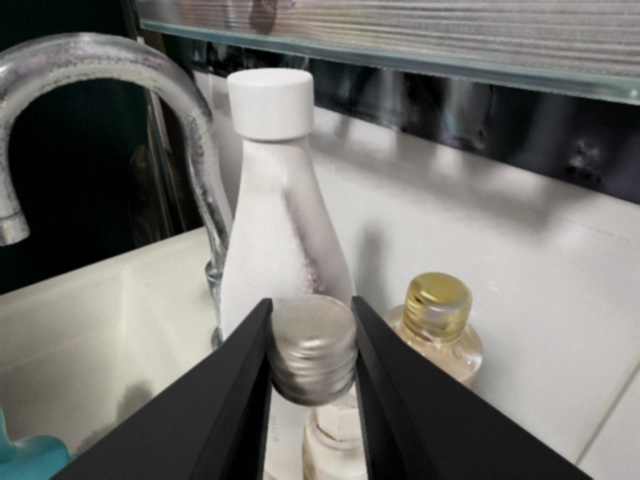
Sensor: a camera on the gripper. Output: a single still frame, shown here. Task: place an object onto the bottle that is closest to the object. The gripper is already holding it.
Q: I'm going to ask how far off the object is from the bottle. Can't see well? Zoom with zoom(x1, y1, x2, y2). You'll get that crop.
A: zoom(230, 290, 420, 480)
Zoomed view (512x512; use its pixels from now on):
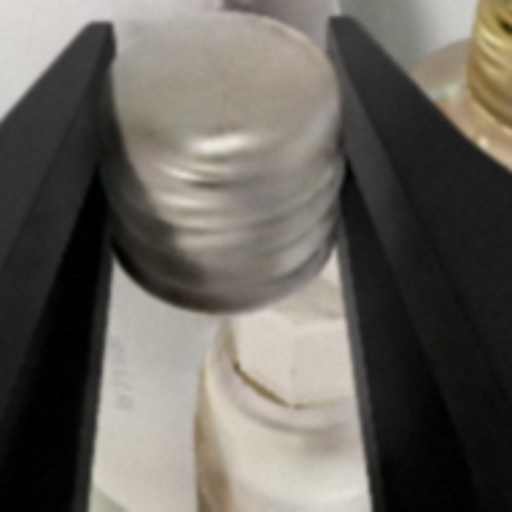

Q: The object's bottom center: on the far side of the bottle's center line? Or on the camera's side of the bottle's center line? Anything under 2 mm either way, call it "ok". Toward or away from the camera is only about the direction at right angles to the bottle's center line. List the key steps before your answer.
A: Bottom at (222, 210), bottle at (308, 261)
Gap along the axis ≈ 18.7 mm
Pushed straight on, it lands at (224, 309)
Its miss has a component of 50.4 px towards the camera
Scale that way ≈ 7.22 px/mm
Offset = 50.4 / 7.22 = 7.0 mm
Final answer: camera's side

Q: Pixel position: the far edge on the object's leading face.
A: (227, 122)

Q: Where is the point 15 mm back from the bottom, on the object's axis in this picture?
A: (223, 114)

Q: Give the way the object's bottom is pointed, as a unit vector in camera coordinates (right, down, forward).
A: [-0.02, 0.85, 0.53]

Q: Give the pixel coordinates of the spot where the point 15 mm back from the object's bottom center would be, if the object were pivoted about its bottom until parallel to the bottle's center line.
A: (220, 116)

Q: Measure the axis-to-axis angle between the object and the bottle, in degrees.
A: 2°
